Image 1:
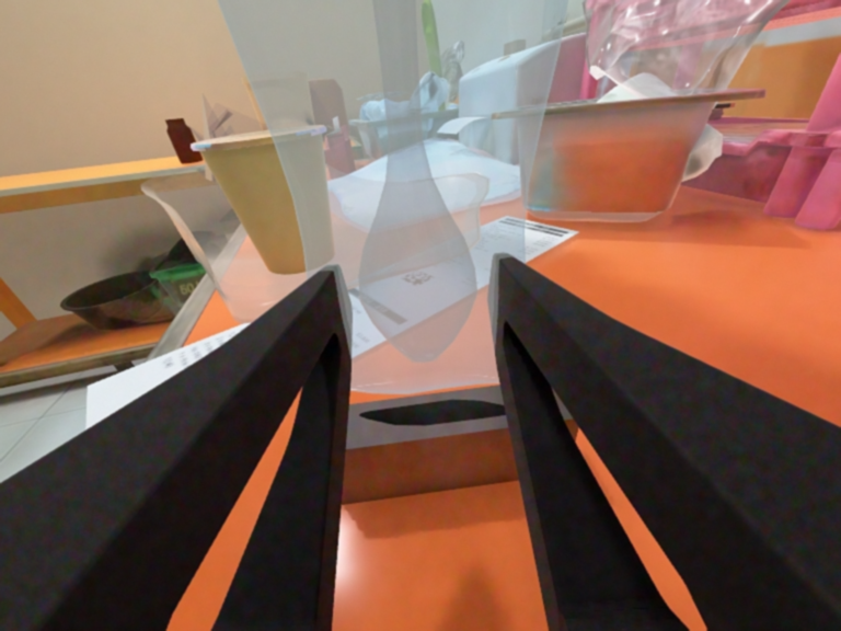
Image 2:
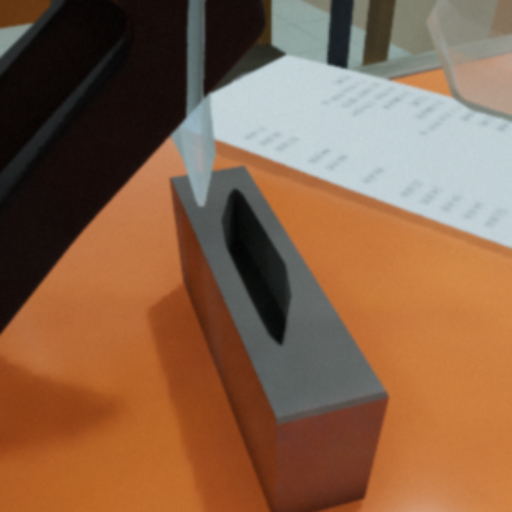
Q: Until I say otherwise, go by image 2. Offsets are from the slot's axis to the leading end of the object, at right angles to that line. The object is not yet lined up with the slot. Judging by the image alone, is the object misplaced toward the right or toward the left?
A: Toward the left
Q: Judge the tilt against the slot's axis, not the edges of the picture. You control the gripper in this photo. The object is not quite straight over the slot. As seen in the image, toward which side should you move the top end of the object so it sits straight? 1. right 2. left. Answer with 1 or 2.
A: 2
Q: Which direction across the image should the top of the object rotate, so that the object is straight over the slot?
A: Left
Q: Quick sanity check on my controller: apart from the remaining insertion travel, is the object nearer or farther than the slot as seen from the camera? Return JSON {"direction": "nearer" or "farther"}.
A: {"direction": "farther"}
